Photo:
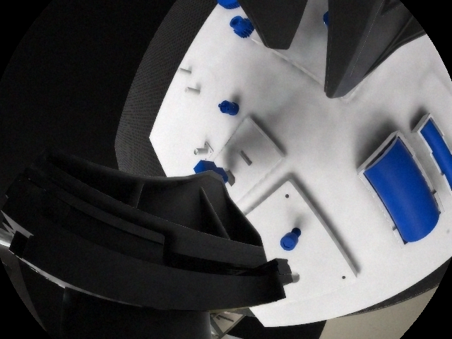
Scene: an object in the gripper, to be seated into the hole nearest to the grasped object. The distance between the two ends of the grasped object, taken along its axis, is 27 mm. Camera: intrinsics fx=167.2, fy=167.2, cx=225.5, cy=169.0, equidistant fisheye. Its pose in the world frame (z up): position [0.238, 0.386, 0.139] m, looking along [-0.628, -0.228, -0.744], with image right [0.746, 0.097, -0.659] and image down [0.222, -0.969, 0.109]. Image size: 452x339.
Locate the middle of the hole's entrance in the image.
(228, 176)
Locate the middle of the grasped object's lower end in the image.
(222, 175)
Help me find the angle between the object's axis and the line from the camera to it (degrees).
40°
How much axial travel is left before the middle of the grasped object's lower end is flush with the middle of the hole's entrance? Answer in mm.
9.1 mm
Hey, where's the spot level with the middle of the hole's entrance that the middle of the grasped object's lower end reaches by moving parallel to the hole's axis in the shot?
(228, 173)
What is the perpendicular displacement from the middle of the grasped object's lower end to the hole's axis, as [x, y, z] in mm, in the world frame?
[0.3, -2.2, 0.0]
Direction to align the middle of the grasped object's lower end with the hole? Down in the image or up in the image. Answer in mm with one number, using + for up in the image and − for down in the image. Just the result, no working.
-2.1
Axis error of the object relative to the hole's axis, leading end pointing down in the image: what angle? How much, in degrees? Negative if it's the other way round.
9
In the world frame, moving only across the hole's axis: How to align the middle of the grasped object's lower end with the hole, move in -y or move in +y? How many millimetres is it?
-y, 2.2 mm
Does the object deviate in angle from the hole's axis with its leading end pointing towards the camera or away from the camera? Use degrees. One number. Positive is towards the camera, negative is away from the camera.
-5
